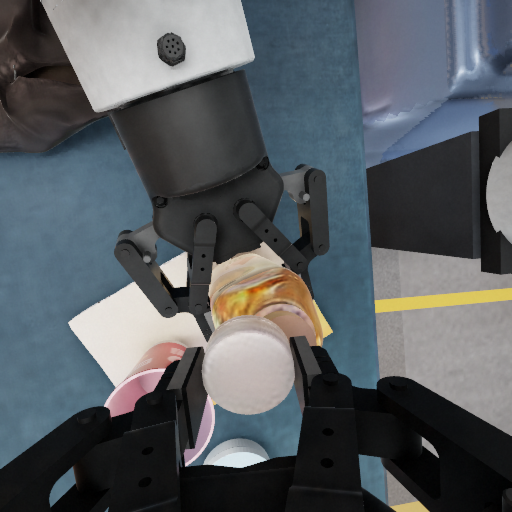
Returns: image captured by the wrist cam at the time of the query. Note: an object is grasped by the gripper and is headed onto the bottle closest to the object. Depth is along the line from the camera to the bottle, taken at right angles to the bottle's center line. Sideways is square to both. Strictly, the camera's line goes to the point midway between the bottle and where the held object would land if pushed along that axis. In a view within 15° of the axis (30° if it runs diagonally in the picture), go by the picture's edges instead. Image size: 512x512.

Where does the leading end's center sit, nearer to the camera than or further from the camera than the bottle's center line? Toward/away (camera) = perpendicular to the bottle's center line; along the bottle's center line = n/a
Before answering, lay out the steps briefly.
Leading end at (248, 354), bottle at (285, 348)
Gap along the axis ≈ 5.5 mm
Pushed straight on, it lands at (246, 349)
Its miss has a component of 17.3 px nearer to the camera
Scale that way ≈ 1.99 px/mm
Offset = 17.3 / 1.99 = 8.7 mm
=> Nearer

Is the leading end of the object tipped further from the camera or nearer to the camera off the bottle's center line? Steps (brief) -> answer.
Leading end at (248, 354)
10 mm back along its center line: (248, 366)
If it were straight, that would be at (251, 362)
The difference has a component of 1.6 px further from the camera
At about 2.21 px/mm, that's 1.6 / 2.21 = 0.7 mm
Its tail end leans asin(0.7 / 10) = 4° that way, so its leading end points nearer to the camera
=> Nearer

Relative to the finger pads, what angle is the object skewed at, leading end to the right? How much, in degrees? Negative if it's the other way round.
0

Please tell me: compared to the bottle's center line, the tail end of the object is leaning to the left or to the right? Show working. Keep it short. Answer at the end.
Leading end at (248, 354)
10 mm back along its center line: (248, 366)
If it were straight, that would be at (251, 362)
The difference has a component of 4.3 px to the left
At about 2.36 px/mm, that's 4.3 / 2.36 = 1.8 mm
Its tail end leans asin(1.8 / 10) = 10° that way, so its leading end points to the right
=> Left
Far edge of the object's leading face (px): (266, 387)
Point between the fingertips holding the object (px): (248, 368)
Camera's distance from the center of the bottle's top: 16.9 cm
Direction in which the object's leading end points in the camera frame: [-0.02, -0.23, 0.97]
